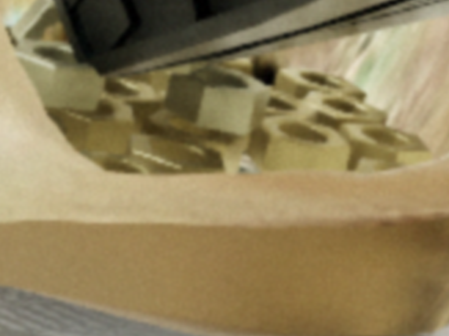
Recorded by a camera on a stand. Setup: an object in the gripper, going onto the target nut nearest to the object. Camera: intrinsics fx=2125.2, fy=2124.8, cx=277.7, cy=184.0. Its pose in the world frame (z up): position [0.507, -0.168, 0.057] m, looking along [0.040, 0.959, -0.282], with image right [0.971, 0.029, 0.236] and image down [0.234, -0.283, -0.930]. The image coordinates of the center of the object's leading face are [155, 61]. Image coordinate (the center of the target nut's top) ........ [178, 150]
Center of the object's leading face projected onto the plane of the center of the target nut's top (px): [143, 112]
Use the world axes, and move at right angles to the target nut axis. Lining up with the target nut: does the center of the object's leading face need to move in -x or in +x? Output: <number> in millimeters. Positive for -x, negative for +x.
-3.8
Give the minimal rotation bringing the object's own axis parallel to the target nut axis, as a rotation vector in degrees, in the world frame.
[2, 3, 0]
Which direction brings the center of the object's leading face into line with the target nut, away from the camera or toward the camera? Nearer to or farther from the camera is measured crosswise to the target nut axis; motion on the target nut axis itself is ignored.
Toward
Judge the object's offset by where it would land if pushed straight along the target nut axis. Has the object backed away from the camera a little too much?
Yes
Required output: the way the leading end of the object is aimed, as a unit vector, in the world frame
[0.06, -0.03, -1.00]
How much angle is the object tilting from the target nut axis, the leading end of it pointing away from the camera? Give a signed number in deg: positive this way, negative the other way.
-2
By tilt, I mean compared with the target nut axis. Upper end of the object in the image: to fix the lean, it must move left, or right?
right
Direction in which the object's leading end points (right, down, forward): [-0.18, 0.95, 0.26]
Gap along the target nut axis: 4.7 mm
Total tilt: 4°
